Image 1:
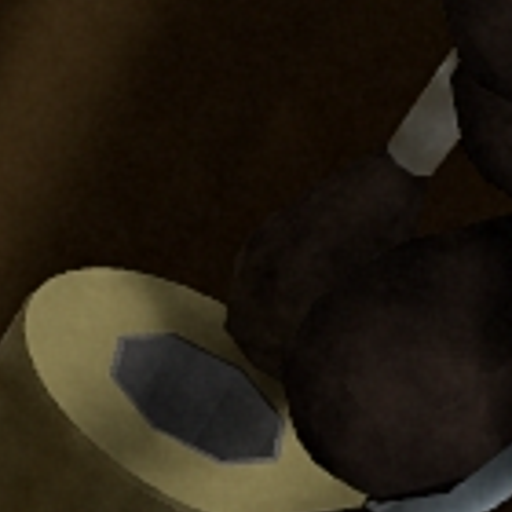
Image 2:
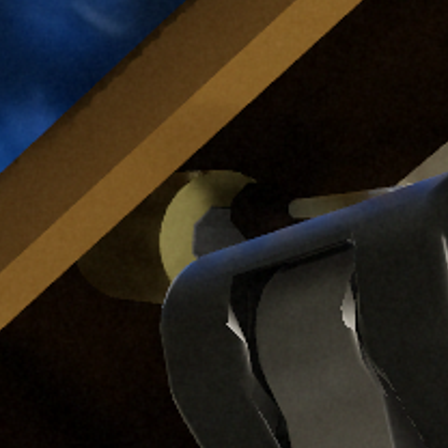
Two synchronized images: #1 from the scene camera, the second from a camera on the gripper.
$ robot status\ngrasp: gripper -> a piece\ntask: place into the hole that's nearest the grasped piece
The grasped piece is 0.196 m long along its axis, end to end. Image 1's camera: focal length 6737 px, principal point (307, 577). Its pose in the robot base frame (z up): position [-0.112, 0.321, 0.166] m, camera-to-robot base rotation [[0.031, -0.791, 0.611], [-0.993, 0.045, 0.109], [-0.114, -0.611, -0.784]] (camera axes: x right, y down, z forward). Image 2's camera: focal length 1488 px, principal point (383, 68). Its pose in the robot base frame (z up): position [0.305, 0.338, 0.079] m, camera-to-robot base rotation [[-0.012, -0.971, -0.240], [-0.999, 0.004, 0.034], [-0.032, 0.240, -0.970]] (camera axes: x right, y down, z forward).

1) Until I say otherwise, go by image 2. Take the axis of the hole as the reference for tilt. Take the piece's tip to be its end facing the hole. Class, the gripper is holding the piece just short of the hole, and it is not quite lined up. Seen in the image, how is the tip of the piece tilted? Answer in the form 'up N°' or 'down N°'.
down 2°
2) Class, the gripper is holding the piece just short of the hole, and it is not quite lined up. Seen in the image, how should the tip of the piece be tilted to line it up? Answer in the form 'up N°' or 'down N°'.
up 2°
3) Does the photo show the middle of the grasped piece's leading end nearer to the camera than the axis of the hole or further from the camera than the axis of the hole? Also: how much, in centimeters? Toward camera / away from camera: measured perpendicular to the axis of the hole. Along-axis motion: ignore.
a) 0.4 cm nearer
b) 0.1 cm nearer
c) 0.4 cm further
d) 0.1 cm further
c
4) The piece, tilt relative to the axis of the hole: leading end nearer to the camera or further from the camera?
Nearer
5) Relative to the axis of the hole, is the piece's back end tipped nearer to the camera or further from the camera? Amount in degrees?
3° further
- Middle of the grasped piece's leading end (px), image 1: (264, 360)
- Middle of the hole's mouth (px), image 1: (198, 398)
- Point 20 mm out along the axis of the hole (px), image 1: (329, 192)
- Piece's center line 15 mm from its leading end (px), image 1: (373, 209)
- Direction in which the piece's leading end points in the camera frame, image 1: [-0.53, 0.71, 0.46]
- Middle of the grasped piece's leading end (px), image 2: (245, 212)
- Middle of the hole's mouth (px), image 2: (223, 240)
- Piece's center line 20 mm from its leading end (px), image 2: (296, 209)
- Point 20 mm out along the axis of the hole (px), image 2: (268, 241)
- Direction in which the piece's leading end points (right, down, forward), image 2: [-0.58, 0.11, 0.81]
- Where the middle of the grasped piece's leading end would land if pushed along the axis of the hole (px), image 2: (240, 212)
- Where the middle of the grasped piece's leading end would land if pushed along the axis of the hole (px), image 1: (251, 381)
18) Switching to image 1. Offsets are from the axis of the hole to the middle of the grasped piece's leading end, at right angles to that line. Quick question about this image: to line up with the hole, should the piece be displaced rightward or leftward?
It should be displaced leftward.
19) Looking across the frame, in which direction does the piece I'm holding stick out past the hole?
To the right.
